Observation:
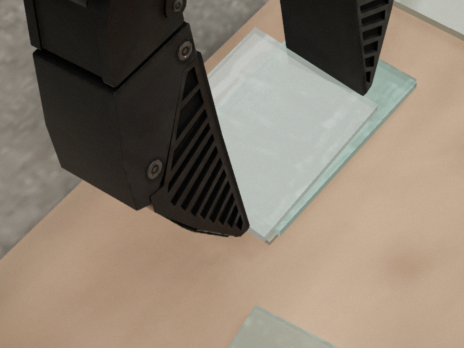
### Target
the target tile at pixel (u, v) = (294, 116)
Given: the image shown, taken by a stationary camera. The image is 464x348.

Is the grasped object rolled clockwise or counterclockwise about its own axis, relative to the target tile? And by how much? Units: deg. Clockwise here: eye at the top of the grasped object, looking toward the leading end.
2° counterclockwise
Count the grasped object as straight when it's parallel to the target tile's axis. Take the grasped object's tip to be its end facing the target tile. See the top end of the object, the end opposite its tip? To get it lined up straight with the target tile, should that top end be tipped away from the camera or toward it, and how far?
Away from the camera, 2 degrees.
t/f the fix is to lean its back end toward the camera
false
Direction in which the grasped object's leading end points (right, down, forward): [-0.05, 0.55, 0.84]
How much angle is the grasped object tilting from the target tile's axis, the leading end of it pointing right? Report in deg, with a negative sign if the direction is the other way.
-4
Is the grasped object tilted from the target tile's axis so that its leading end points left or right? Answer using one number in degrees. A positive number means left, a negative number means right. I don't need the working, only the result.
4
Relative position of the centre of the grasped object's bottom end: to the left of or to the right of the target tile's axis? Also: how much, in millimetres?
10.7 mm left
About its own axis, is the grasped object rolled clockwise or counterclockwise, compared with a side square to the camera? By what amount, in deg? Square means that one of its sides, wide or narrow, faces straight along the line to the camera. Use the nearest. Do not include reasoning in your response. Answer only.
32° clockwise
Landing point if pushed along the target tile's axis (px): (259, 178)
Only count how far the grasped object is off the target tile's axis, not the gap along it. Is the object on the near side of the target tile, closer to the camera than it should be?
Yes
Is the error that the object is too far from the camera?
No
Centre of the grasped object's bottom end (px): (258, 131)
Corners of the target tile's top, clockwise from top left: (165, 153), (307, 16), (418, 81), (280, 232)
